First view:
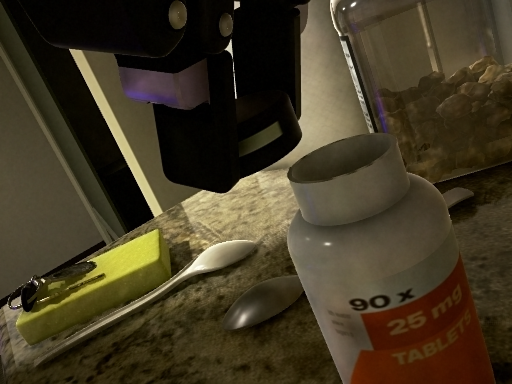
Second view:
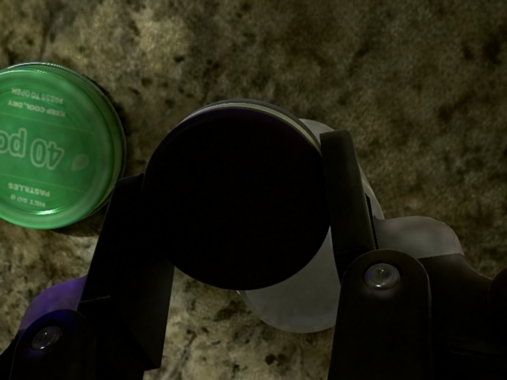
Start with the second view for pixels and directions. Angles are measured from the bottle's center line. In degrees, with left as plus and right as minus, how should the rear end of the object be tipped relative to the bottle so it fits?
-2°

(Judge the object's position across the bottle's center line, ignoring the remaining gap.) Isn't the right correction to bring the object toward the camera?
No

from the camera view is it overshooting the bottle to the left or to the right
to the left

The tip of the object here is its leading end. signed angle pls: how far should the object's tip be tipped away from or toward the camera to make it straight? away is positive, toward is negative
+3°
